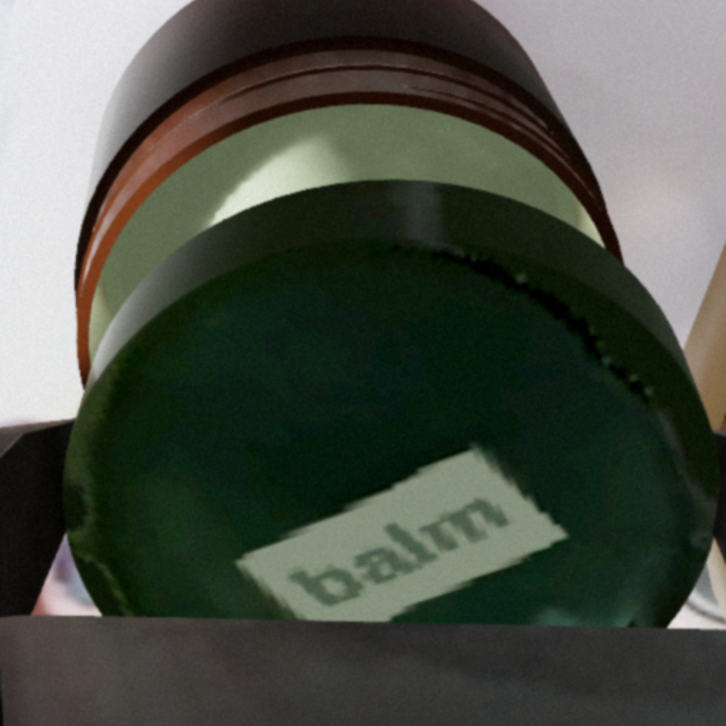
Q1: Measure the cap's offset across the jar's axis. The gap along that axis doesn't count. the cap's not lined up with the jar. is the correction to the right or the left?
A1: to the left

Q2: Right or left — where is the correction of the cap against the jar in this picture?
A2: Left

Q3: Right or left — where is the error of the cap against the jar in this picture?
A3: Right

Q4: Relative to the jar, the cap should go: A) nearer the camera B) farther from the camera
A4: A

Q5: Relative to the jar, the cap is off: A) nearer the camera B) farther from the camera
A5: B

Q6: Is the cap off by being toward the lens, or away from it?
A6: Away from the lens, 12.7 mm.

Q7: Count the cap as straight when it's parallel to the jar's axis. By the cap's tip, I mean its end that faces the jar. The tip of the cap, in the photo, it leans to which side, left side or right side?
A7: right
